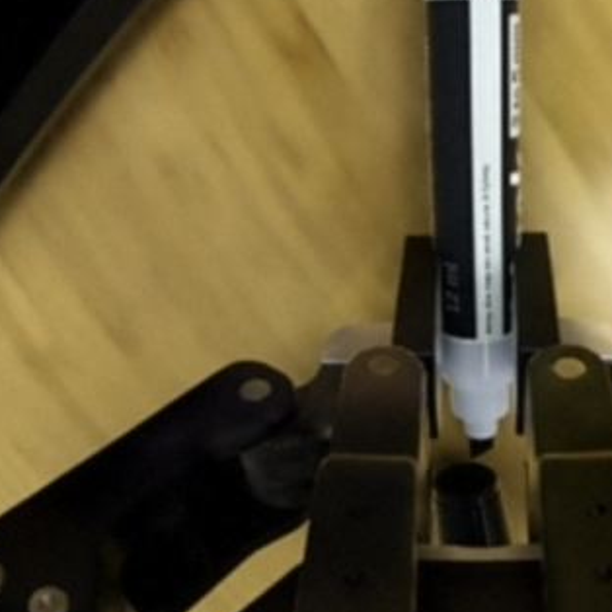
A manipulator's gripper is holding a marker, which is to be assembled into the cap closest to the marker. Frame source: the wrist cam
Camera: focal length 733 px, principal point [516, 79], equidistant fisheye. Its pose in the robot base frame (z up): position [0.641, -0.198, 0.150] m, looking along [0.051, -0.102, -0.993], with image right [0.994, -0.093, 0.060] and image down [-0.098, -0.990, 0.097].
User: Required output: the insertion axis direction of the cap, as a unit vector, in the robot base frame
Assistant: [0.00, -1.00, 0.00]
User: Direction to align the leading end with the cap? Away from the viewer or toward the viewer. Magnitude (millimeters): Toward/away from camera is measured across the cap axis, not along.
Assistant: Away, 5.6 mm
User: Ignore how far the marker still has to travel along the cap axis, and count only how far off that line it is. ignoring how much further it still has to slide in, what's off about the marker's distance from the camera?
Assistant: it's too close
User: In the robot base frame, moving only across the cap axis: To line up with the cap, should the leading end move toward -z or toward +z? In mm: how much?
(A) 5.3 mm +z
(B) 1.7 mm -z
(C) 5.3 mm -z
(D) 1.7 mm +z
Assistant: C
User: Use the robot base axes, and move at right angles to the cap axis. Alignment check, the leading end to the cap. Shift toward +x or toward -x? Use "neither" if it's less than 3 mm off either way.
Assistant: -x
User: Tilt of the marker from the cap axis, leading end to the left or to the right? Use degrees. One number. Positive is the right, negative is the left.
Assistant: -5
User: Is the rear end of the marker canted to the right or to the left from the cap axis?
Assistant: Right
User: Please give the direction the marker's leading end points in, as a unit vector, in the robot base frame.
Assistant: [-0.08, -1.00, 0.01]
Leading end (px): [477, 456]
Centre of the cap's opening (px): [464, 479]
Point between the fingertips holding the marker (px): [476, 275]
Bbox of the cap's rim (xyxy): [436, 463, 492, 496]
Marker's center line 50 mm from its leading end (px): [471, 242]
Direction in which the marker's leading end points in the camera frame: [0.01, 1.00, 0.09]
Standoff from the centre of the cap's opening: 10.1 mm
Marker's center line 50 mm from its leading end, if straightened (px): [449, 244]
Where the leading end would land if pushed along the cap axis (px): [483, 491]
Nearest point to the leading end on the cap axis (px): [458, 444]
